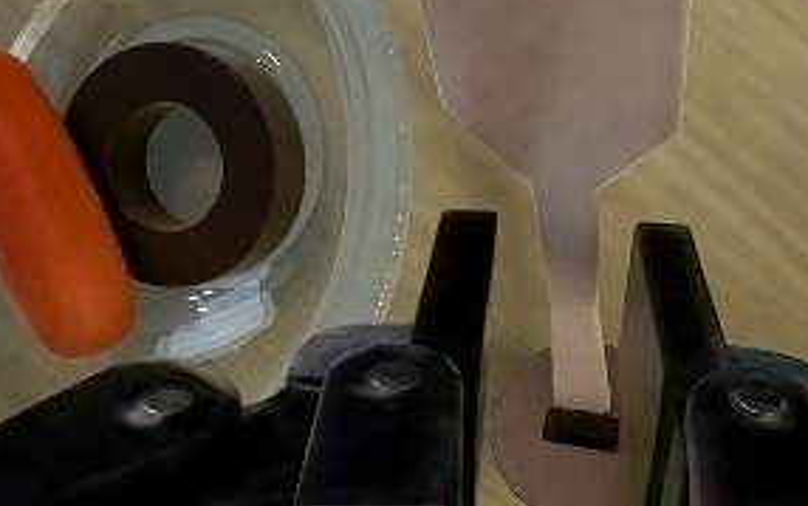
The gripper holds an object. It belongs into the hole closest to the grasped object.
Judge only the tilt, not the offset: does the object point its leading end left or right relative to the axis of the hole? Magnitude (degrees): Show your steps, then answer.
Leading end at (581, 403)
50 mm back along its center line: (576, 327)
If it were straight, that would be at (573, 344)
The difference has a component of 3.1 px right
At about 6.2 px/mm, that's 3.1 / 6.2 = 0.5 mm
Its back end leans asin(0.5 / 50) = 1° that way, so its leading end points left
So: 1° left
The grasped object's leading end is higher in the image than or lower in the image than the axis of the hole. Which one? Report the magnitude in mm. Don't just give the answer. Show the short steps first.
Leading end at (581, 403), hole at (581, 429)
Gap along the axis ≈ 4.8 mm
Pushed straight in, it lands at (582, 408)
Its miss has a component of 21.2 px up in the image
Scale that way ≈ 4.69 px/mm
Offset = 21.2 / 4.69 = 4.5 mm
So: 4.5 mm higher
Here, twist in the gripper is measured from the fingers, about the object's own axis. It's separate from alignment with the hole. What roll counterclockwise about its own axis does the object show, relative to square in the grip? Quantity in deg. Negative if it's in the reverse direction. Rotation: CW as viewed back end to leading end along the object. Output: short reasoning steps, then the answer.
Across its leading end, its midline runs from (556, 399) to (607, 407)
Square in the fingers, that would run from (556, 402) to (607, 404)
So it's rolled about 6° clockwise
So: -6
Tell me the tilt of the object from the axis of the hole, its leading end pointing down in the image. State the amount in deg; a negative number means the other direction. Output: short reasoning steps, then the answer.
Leading end at (581, 403)
50 mm back along its center line: (576, 327)
If it were straight, that would be at (573, 344)
The difference has a component of 17.0 px up in the image
At about 6.0 px/mm, that's 17.0 / 6.0 = 2.8 mm
Its back end leans asin(2.8 / 50) = 3° that way, so its leading end points down in the image
So: 3
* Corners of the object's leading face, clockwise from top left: (557, 392), (608, 400), (606, 414), (555, 406)
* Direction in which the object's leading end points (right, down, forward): [0.07, 0.36, 0.93]
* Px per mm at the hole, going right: 4.7
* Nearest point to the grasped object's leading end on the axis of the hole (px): (580, 425)
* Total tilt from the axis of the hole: 3°
